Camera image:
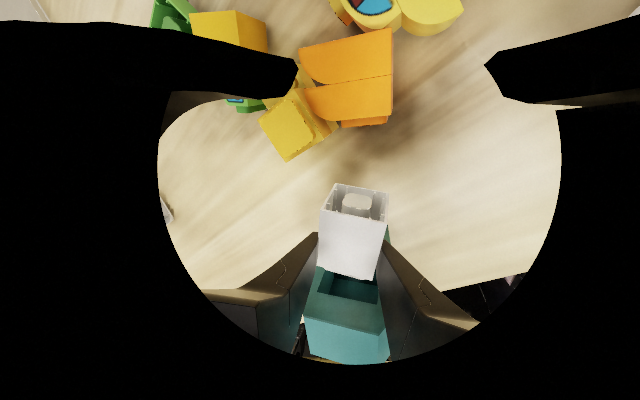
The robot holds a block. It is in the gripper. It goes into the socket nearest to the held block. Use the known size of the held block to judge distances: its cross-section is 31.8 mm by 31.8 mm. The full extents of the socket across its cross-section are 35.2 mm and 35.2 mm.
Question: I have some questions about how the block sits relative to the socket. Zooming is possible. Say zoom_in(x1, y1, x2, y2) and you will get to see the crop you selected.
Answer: zoom_in(250, 140, 450, 340)
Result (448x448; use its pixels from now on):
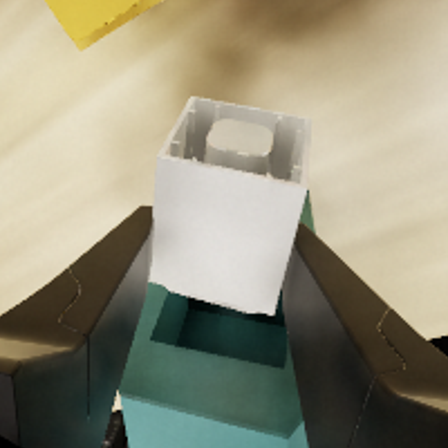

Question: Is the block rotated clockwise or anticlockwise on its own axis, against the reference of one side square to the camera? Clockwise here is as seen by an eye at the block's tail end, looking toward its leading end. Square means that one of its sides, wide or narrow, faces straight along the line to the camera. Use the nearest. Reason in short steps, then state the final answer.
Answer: Across its leading end, its midline runs from x=173, y=255 to x=266, y=279
Square to the camera, that would run from x=172, y=257 to x=266, y=277
So it's rolled about 4° clockwise
Answer: clockwise

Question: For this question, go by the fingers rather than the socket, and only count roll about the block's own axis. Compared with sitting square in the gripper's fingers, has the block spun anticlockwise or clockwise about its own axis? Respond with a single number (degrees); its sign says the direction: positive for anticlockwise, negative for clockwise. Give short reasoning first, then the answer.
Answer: Across its leading end, its midline runs from x=173, y=255 to x=266, y=279
Square in the fingers, that would run from x=171, y=260 to x=266, y=273
So it's rolled about 10° clockwise
Answer: -10

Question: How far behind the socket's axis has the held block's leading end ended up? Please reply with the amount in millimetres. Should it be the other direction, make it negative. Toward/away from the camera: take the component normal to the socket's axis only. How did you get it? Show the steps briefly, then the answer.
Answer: Leading end at x=218, y=266, socket at x=226, y=302
Gap along the axis ≈ 11.3 mm
Pushed straight in, it lands at x=219, y=296
Its miss has a component of 6.2 px away from the viewer
Scale that way ≈ 2.66 px/mm
Offset = 6.2 / 2.66 = 2.3 mm
Answer: 2.3

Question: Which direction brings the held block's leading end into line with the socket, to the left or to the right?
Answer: right

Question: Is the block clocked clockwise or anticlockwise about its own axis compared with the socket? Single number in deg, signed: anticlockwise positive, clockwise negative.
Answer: 1

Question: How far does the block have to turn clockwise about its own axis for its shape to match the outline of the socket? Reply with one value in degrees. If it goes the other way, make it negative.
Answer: 1

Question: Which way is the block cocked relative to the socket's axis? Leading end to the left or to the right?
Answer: left

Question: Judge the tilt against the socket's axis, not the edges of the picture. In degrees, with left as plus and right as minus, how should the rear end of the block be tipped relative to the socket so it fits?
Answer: +8°

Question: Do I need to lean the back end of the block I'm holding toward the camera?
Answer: No.

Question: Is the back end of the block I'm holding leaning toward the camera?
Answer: Yes.
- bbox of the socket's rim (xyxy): [149, 252, 294, 369]
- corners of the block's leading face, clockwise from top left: x=184, y=225, x=271, y=247, x=260, y=317, x=160, y=289
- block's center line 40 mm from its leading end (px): x=239, y=146
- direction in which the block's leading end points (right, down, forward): [-0.05, 0.86, 0.51]
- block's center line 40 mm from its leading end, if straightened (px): x=214, y=141
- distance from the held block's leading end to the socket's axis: 3.0 mm
